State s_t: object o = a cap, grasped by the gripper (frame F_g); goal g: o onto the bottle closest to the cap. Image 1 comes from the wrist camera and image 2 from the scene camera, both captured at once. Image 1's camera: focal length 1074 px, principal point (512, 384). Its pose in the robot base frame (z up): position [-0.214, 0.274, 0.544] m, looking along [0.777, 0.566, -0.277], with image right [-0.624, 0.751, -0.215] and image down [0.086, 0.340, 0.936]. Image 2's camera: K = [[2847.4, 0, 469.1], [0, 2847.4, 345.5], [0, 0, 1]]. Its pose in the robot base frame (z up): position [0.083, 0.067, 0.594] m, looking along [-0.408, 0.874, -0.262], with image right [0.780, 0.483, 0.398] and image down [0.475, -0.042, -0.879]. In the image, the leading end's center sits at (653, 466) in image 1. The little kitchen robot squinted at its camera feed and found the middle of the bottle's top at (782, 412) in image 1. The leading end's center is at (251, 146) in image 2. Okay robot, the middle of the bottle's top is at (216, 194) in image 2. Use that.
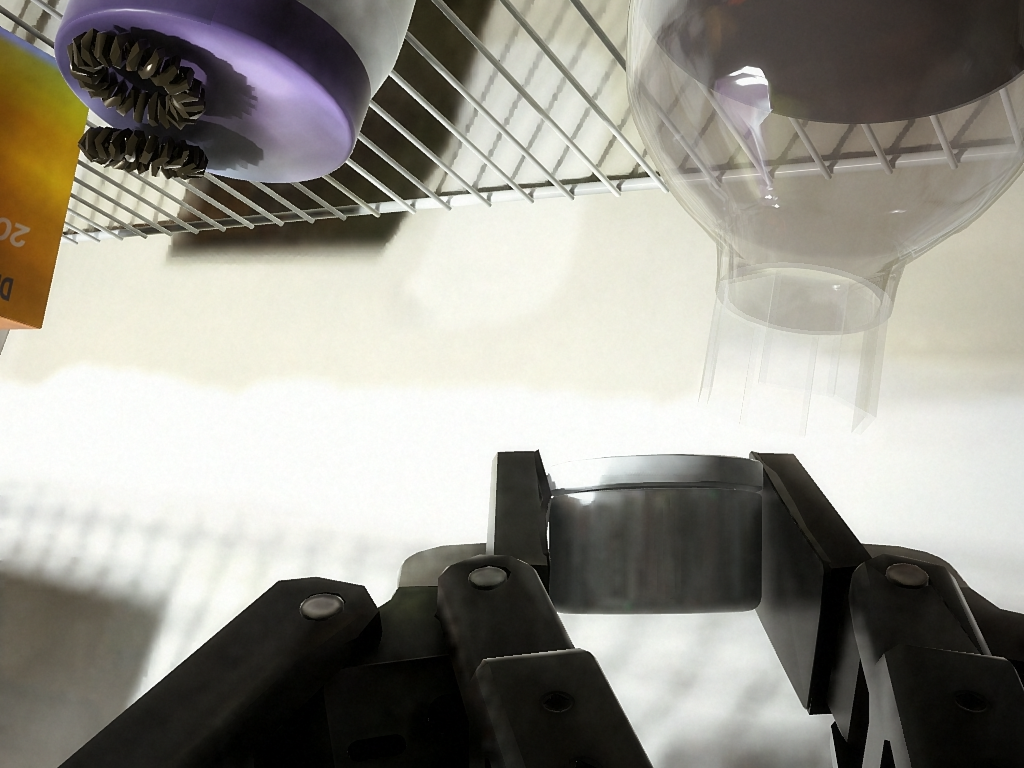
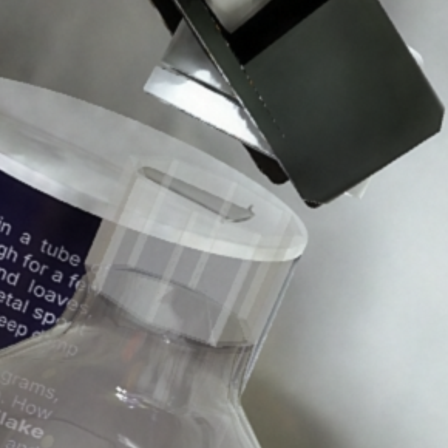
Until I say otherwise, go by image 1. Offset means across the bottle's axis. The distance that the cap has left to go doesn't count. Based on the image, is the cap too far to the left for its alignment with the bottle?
Yes
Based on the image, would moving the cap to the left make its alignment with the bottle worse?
Yes
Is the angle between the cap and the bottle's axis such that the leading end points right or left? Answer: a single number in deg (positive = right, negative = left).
-12
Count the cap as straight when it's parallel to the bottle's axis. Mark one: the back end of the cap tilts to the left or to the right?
right
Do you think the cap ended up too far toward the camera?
Yes
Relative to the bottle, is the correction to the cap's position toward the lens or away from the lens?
Away from the lens
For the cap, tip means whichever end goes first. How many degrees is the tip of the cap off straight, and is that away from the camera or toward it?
8°, toward the camera
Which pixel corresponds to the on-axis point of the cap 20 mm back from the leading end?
(658, 607)
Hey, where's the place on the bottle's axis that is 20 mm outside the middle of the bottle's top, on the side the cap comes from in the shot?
(762, 544)
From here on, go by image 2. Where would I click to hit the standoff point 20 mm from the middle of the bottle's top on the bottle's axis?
(271, 63)
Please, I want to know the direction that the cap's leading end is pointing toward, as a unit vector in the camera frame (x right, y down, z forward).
[-0.45, 0.89, 0.02]
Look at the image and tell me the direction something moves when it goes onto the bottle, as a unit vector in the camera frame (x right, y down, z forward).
[-0.40, 0.88, 0.26]
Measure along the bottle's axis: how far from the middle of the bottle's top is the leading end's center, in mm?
12 mm
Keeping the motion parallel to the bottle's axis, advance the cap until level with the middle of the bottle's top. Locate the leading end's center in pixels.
(216, 230)
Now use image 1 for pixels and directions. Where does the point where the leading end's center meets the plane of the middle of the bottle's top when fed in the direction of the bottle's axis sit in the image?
(668, 387)
